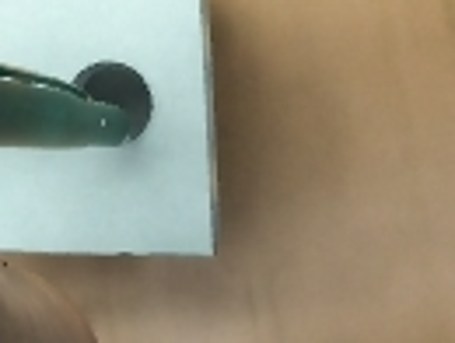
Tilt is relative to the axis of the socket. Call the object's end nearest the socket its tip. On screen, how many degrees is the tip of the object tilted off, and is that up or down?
3°, down
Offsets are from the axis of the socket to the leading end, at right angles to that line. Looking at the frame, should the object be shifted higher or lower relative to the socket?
Higher
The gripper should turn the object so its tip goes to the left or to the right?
So the tip goes to the left.
